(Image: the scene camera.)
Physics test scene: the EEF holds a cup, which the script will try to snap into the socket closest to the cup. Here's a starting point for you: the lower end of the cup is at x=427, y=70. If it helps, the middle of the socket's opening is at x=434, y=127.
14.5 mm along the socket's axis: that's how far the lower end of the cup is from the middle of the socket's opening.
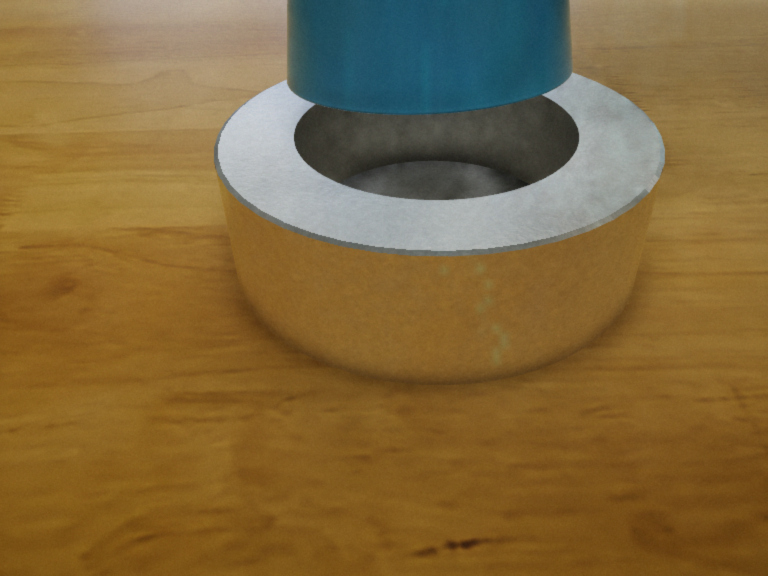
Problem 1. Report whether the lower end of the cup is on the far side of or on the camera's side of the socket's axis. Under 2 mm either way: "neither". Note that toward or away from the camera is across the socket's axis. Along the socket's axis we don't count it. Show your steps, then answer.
Bottom at x=427, y=70, socket at x=434, y=127
Gap along the axis ≈ 14.5 mm
Pushed straight in, it lands at x=427, y=119
Its miss has a component of 7.7 px away from the camera
Scale that way ≈ 1.5 px/mm
Offset = 7.7 / 1.5 = 5.1 mm
So: far side
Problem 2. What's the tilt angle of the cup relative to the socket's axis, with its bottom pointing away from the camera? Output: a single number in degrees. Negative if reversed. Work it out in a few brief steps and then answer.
Bottom at x=427, y=70
10 mm back along its center line: x=426, y=32
If it were straight, that would be at x=428, y=33
The difference has a component of 1.3 px away from the camera
At about 1.22 px/mm, that's 1.3 / 1.22 = 1.1 mm
Its top leans asin(1.1 / 10) = 6° that way, so its bottom points towards the camera
So: -6
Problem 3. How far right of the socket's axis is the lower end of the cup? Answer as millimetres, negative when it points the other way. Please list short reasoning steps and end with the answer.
Bottom at x=427, y=70, socket at x=434, y=127
Gap along the axis ≈ 14.5 mm
Pushed straight in, it lands at x=427, y=119
Its miss has a component of 7.7 px left
Scale that way ≈ 3.49 px/mm
Offset = 7.7 / 3.49 = 2.2 mm
So: -2.2
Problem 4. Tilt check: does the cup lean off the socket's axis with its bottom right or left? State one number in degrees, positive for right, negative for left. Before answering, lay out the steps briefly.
Bottom at x=427, y=70
10 mm back along its center line: x=426, y=32
If it were straight, that would be at x=428, y=33
The difference has a component of 1.3 px left
At about 3.73 px/mm, that's 1.3 / 3.73 = 0.3 mm
Its top leans asin(0.3 / 10) = 2° that way, so its bottom points right
So: 2
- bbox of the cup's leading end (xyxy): [287, 38, 572, 115]
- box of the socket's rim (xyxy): [293, 74, 579, 199]
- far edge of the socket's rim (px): x=434, y=74
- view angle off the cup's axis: 75°
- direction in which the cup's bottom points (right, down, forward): [0.06, 0.84, 0.53]
